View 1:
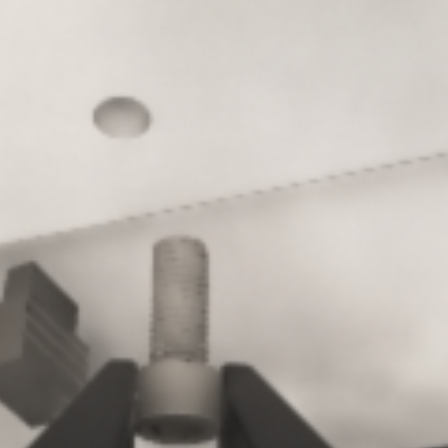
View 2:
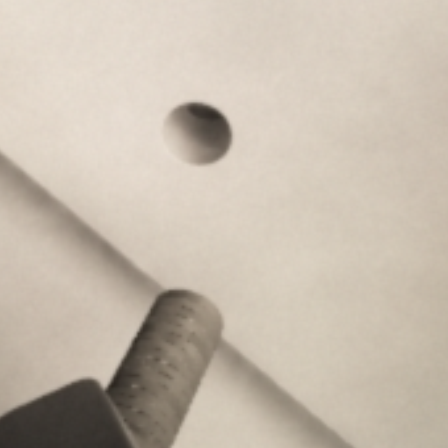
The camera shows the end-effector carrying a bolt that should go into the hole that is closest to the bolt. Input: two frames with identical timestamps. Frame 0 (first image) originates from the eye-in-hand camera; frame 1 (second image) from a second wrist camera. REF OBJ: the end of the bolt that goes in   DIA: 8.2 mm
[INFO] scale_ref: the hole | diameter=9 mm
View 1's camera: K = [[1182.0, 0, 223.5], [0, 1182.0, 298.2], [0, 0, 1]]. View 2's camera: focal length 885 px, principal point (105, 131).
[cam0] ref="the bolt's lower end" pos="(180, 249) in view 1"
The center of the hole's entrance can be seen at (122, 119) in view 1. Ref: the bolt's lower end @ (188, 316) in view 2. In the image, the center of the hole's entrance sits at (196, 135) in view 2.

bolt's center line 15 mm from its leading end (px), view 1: (179, 342)
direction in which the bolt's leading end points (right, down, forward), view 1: [0.00, -0.90, 0.44]
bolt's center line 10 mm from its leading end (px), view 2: (155, 383)
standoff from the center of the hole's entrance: 25.2 mm
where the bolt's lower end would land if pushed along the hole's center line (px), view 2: (216, 200)
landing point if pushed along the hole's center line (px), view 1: (183, 131)
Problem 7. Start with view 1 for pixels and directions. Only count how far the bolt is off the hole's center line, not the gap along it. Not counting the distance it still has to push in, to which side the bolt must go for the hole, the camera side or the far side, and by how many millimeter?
To the camera side, 1.9 mm.
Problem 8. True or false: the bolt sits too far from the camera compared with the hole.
True
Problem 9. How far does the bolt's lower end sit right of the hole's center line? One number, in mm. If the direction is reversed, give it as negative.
+9.9
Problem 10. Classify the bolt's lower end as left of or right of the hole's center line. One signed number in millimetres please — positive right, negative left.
+9.9
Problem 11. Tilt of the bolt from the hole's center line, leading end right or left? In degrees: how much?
1° left
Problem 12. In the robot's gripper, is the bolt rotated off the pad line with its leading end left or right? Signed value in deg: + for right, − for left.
0
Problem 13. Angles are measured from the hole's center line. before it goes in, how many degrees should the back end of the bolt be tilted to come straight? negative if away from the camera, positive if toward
+13°
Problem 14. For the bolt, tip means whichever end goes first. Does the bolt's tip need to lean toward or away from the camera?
It needs to lean away from the camera.
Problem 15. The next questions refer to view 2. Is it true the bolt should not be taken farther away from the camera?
Yes
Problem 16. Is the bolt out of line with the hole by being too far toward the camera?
No
